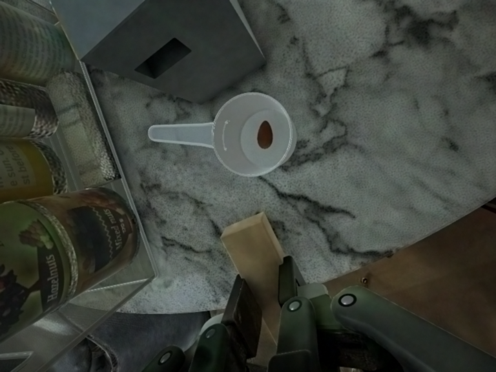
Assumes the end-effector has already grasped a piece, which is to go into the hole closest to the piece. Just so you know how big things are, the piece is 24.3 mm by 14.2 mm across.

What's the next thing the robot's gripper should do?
Swing the piece's rear end 7.3° towards the camera, pivoting on its leading end. Twist it 6.0° counterclockwise, as seen from its rear end. Move the piece 10.2 mm towards the camera. Then push it straight in.

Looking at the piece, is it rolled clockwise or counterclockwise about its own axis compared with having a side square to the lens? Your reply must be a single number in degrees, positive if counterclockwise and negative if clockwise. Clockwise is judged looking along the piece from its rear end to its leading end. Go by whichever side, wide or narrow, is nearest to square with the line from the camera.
18.1
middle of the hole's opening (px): x=163, y=60
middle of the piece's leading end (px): x=242, y=223
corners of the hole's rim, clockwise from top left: x=133, y=70, x=174, y=37, x=192, y=50, x=154, y=79
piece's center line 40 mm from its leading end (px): x=273, y=285
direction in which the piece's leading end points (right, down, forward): [-0.43, -0.89, -0.14]
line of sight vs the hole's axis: 58.6°

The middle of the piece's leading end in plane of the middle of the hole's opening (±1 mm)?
no
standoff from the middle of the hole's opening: 89.9 mm
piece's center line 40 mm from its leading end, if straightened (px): x=274, y=290
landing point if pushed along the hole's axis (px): x=168, y=71
